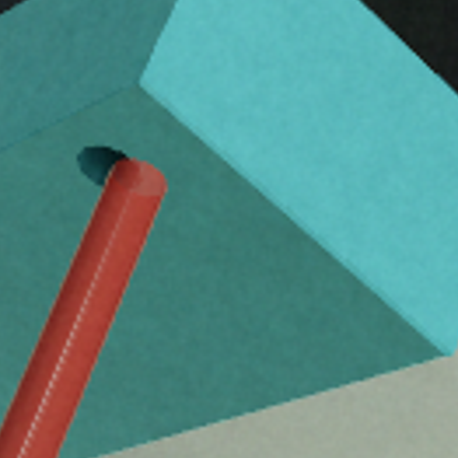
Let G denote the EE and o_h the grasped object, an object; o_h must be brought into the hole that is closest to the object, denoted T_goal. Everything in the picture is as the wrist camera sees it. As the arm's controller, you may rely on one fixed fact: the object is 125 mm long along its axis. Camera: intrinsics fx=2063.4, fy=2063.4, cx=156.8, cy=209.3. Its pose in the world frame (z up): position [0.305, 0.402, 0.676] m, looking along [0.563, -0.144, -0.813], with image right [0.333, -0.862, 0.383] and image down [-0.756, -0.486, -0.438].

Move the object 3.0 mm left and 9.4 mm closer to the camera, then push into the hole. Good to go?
Not yet. That move goes the wrong way. Move the object 3.0 mm left and 9.4 mm farther from the camera. Then guide it straight in.
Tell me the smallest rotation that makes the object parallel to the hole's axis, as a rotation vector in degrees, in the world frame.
[0, 1, -1]
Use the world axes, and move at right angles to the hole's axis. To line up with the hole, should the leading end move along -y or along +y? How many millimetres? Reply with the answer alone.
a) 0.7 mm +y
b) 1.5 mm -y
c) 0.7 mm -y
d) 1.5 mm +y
d
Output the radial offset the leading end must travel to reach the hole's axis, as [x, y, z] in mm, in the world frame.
[0.0, 1.5, -9.7]
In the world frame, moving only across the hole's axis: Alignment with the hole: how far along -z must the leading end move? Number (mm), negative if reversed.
9.7
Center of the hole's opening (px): [109, 168]
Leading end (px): [139, 177]
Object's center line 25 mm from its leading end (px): [46, 399]
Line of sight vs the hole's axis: 55.2°
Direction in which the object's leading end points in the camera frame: [0.32, -0.77, 0.55]
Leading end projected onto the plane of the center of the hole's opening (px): [160, 130]
